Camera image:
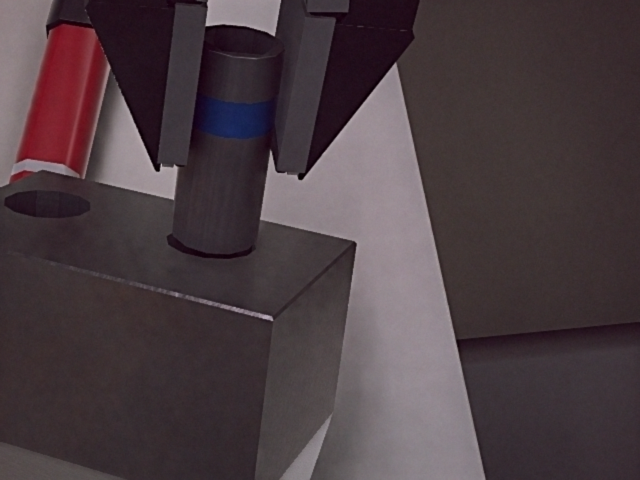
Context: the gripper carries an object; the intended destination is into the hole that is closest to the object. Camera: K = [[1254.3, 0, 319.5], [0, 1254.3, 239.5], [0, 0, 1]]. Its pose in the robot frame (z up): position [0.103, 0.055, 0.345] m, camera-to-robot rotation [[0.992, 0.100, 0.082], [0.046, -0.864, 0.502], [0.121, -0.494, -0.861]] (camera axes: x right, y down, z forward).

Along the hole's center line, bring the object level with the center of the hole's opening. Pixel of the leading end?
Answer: x=212, y=246
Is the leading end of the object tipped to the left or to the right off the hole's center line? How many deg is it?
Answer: 1.5 degrees left
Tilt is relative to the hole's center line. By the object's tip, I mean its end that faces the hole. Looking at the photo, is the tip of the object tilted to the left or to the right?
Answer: To the left.
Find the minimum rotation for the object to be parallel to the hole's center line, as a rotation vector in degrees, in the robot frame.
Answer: [-9, -1, 1]
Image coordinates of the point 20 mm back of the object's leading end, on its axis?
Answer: x=224, y=153
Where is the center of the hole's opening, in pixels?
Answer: x=211, y=242
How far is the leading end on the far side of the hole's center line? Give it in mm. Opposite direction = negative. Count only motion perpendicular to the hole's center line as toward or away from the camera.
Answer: -2.5
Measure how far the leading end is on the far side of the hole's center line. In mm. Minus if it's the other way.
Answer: -2.5
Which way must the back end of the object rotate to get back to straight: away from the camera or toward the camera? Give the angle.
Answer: Away from the camera, 9.0°
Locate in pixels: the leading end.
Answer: x=213, y=233
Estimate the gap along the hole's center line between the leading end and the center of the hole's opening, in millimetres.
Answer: 3.2
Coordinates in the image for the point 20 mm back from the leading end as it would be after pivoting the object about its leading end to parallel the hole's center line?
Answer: x=222, y=148
